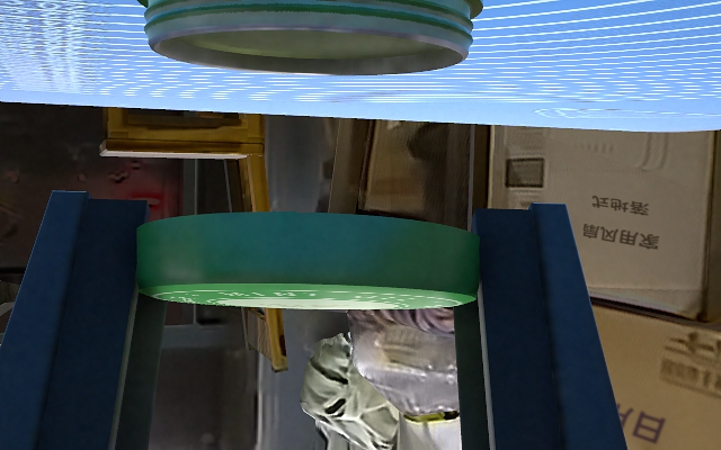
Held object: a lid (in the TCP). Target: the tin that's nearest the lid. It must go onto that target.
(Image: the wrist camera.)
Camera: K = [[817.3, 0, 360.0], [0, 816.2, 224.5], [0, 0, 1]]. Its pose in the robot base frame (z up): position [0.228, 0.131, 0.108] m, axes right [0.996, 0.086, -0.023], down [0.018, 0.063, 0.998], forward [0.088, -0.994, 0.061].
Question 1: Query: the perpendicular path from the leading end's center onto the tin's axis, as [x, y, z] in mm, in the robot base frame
[-0.6, 4.6, 0.0]

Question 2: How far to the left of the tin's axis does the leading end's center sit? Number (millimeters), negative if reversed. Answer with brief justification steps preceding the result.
Leading end at [310, 238], tin at [310, 57]
Gap along the axis ≈ 24.0 mm
Pushed straight on, it lands at [314, 62]
Its miss has a component of 3.9 px right
Scale that way ≈ 7.56 px/mm
Offset = 3.9 / 7.56 = 0.5 mm
Answer: -0.5

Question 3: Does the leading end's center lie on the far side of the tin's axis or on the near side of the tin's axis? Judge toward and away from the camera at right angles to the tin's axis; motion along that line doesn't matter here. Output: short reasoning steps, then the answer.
Leading end at [310, 238], tin at [310, 57]
Gap along the axis ≈ 24.0 mm
Pushed straight on, it lands at [314, 62]
Its miss has a component of 4.9 px to the far side
Scale that way ≈ 1.05 px/mm
Offset = 4.9 / 1.05 = 4.7 mm
Answer: Far side

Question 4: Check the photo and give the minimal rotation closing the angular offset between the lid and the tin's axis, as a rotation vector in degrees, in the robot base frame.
[12, 1, 0]

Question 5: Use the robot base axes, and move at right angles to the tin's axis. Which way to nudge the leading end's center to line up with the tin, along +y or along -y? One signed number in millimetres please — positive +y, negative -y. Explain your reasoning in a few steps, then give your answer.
Move right ≈ -0.5 mm, along [1.00, 0.02, 0.00]
Move to the far side ≈ -4.6 mm, along [0.02, -1.00, 0.00]
y: -0.5 × 0.02 + -4.6 × -1.0 = 4.6 mm
Answer: 4.6

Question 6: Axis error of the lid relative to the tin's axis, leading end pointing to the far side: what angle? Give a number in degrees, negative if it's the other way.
12

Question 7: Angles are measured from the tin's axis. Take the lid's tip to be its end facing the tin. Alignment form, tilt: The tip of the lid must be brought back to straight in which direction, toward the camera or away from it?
The tip must be brought back 12° toward the camera.
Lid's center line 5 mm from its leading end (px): [309, 275]
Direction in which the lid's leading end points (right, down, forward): [0.02, -0.99, 0.15]
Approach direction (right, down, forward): [0.02, -1.00, -0.06]
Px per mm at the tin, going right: 7.7
